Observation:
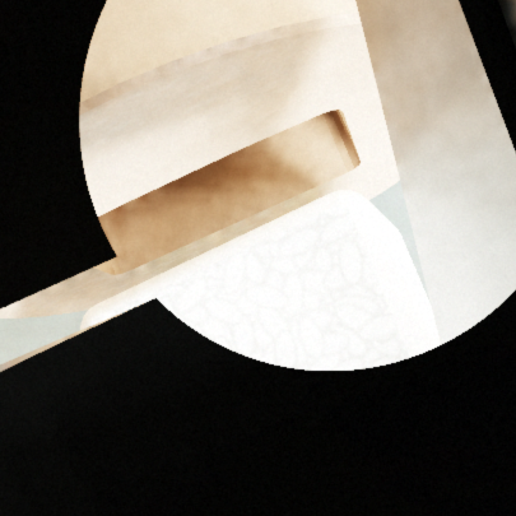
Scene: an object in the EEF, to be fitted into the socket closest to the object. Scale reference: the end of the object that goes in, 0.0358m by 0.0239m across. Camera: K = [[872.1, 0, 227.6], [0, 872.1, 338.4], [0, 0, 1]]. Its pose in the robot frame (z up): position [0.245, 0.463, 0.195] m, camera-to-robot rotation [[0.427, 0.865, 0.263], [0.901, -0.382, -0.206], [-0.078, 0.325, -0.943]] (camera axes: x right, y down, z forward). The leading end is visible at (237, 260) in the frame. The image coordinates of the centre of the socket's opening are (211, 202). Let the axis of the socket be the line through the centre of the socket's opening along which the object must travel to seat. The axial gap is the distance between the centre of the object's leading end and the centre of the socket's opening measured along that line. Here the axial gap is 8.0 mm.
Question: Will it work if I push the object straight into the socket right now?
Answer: No. Twist the object 6.2° clockwise, as seen from its tail end. Then push it straight in.
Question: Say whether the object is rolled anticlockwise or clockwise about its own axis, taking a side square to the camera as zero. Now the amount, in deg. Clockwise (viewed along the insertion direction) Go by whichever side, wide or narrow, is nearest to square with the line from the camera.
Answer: Anticlockwise, 15.2°
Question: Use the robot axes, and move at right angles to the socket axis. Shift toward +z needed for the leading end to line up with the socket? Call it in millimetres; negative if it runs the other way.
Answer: -0.2
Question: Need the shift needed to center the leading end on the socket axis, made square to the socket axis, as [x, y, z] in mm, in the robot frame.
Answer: [0.1, -0.4, -0.2]
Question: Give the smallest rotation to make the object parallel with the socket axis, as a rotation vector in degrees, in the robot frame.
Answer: [0, 0, 0]
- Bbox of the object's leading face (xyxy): [70, 176, 387, 322]
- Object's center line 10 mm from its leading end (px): (268, 337)
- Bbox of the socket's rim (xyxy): [35, 102, 362, 276]
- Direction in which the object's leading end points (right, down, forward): [-0.35, -0.92, 0.16]
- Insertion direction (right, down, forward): [-0.35, -0.92, 0.16]
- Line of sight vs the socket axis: 72.2°
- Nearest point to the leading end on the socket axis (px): (235, 262)
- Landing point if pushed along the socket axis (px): (214, 200)
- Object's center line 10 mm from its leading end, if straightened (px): (268, 337)
